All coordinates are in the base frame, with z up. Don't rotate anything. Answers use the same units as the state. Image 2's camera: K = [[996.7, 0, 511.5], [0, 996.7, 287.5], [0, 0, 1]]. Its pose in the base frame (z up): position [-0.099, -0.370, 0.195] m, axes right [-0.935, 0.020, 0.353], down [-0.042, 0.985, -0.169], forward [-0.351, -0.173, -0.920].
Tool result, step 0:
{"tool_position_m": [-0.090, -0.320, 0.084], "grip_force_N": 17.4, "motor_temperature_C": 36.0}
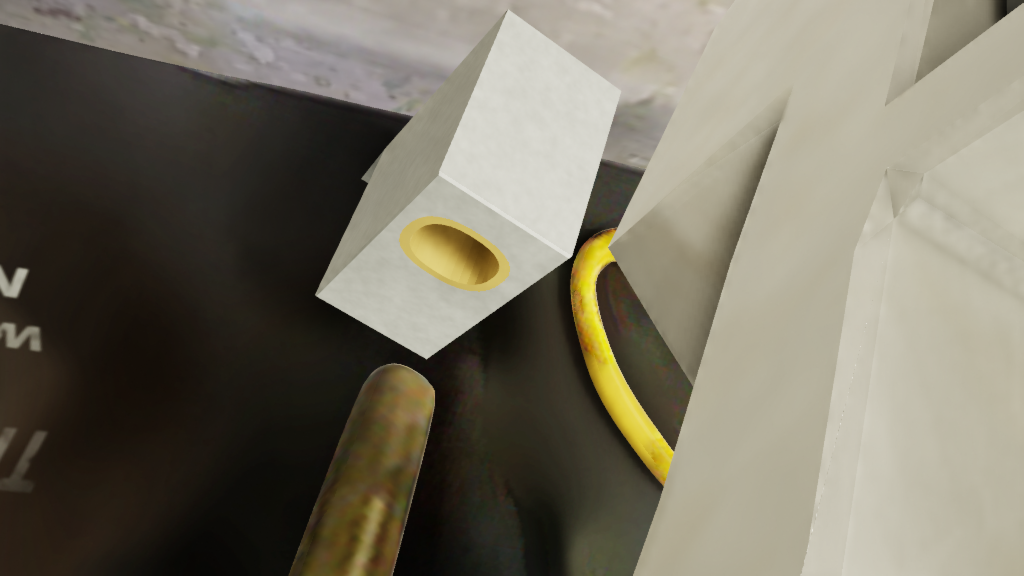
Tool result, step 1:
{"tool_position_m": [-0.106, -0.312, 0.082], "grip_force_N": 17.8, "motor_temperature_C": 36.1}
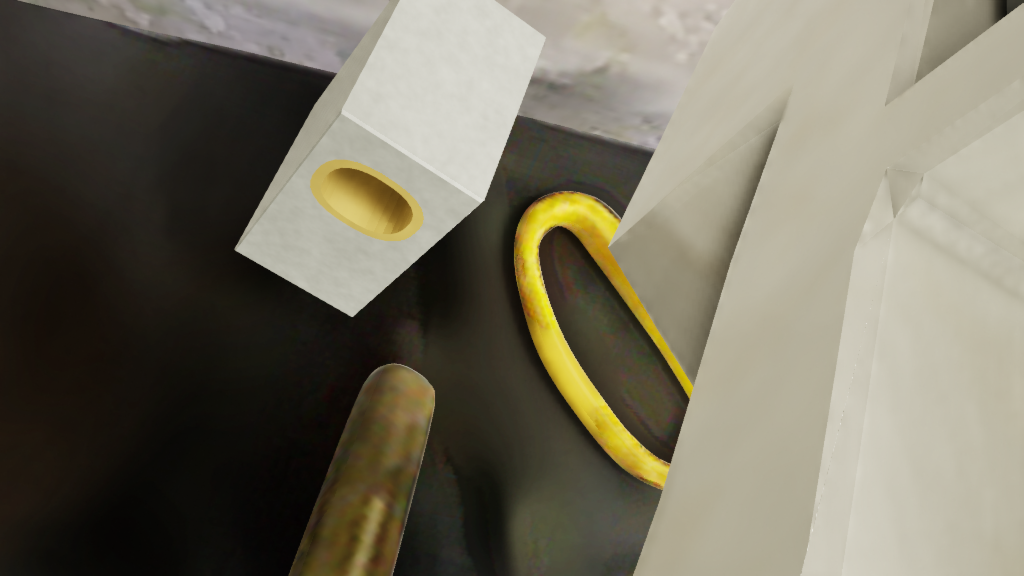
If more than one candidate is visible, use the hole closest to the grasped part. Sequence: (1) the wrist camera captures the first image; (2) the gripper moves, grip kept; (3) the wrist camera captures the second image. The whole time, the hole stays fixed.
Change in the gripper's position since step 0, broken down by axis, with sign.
[-0.016, 0.008, -0.002]

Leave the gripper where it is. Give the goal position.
[-0.106, -0.312, 0.082]

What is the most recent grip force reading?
17.8 N
